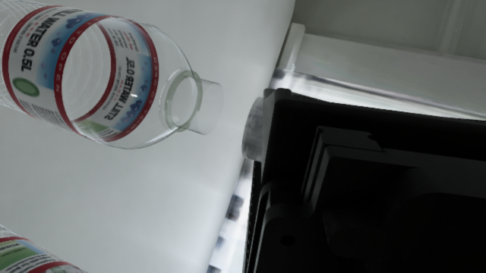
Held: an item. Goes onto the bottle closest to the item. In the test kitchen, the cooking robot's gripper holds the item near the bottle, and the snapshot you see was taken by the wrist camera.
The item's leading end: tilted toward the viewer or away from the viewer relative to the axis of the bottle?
Toward

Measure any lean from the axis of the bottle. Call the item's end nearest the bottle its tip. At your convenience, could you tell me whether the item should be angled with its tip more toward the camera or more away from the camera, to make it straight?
Away

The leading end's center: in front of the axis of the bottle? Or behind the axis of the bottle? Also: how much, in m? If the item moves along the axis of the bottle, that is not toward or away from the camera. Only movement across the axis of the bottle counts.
Behind, 0.0058 m

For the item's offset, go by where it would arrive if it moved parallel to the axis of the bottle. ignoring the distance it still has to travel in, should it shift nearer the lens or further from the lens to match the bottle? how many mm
nearer the lens, 5.8 mm

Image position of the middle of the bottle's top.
[186, 102]

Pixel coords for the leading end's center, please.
[252, 127]

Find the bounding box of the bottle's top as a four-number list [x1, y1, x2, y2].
[167, 70, 203, 132]

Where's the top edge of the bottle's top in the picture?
[195, 71]

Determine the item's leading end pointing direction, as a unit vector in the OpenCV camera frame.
[-0.94, -0.25, 0.24]

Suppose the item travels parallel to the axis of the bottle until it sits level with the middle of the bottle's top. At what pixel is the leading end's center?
[191, 109]

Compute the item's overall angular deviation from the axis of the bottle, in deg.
5.3 degrees
